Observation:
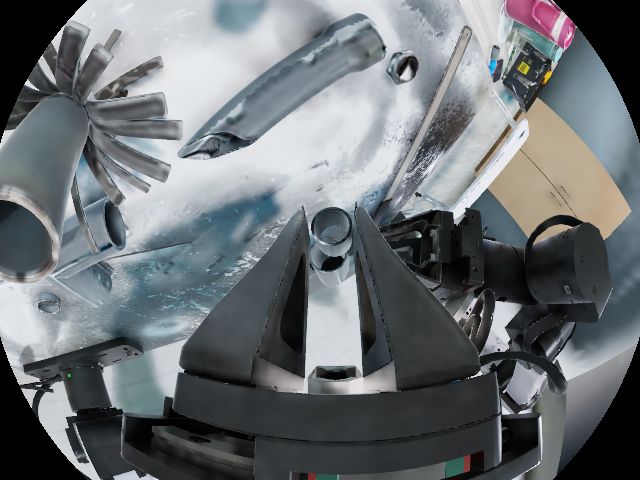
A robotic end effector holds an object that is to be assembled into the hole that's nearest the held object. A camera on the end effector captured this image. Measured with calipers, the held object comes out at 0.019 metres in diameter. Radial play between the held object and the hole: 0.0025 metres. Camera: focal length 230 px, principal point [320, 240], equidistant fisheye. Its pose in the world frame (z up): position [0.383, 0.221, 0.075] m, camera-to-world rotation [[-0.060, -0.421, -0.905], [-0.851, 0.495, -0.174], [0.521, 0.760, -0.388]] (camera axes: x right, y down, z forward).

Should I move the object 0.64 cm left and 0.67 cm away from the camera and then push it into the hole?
No. Tilt the object's tail end 7 deg away from the camera, pivoting on its leading end. Then make that move, and push it straight in.

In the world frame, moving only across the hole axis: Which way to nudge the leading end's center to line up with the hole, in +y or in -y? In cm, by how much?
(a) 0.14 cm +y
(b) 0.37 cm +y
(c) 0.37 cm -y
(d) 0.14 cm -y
b

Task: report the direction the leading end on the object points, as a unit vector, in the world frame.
[-0.99, -0.14, -0.09]

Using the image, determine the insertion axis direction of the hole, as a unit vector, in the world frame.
[-1.00, -0.08, 0.01]
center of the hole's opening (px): [327, 254]
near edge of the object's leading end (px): [339, 256]
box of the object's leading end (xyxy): [317, 223, 351, 256]
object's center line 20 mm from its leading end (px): [331, 228]
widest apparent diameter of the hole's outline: 34 px
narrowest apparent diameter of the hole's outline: 32 px
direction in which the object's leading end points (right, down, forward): [0.13, 0.27, 0.95]
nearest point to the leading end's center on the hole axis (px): [321, 232]
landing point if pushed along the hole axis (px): [338, 260]
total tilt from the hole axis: 7 deg
